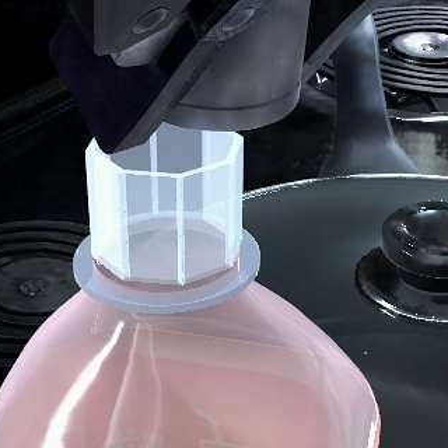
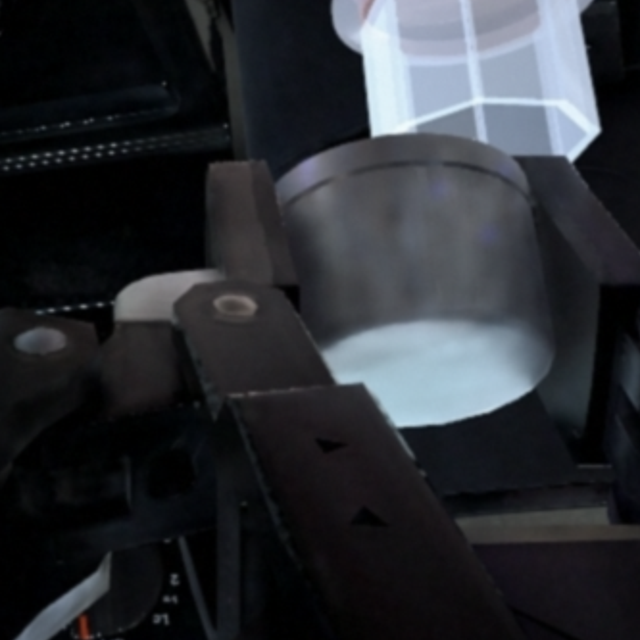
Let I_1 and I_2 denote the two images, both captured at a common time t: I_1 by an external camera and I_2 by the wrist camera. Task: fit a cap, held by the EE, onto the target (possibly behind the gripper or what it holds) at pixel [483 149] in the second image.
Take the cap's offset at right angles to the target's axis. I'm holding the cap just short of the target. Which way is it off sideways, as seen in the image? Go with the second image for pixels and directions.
Left.
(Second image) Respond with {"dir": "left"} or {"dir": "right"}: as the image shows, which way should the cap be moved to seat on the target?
{"dir": "right"}
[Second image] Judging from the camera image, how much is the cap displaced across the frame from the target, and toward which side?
11.7 mm toward the left
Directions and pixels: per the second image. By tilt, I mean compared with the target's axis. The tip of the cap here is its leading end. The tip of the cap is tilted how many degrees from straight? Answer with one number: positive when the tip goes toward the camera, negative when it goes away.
-8°
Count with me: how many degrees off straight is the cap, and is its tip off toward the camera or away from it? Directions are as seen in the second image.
8 degrees, away from the camera.
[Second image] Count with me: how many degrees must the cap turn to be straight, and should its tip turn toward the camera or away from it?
8 degrees, toward the camera.
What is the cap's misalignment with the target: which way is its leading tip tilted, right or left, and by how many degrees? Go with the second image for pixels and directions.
Left, 2 degrees
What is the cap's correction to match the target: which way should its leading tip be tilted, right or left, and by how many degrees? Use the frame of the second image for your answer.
Right, 2 degrees
